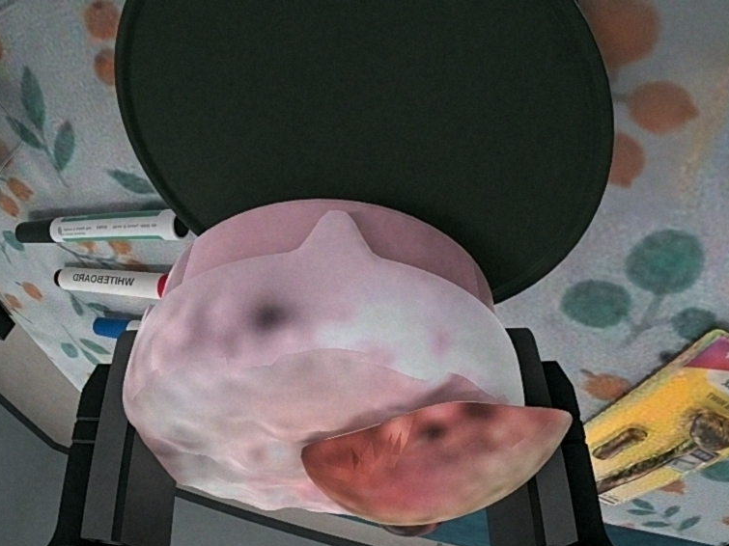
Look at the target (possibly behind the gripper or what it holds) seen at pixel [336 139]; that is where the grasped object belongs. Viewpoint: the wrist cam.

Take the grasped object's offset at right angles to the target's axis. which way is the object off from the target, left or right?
right
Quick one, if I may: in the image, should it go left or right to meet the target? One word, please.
left
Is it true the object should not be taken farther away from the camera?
Yes
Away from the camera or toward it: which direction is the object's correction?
Toward the camera.
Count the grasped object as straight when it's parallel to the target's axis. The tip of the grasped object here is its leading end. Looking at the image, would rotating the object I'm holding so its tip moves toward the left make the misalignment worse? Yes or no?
Yes
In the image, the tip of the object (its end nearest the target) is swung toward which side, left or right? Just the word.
left
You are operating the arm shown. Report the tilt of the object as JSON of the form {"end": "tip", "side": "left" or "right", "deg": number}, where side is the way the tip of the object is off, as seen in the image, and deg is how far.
{"end": "tip", "side": "left", "deg": 16}
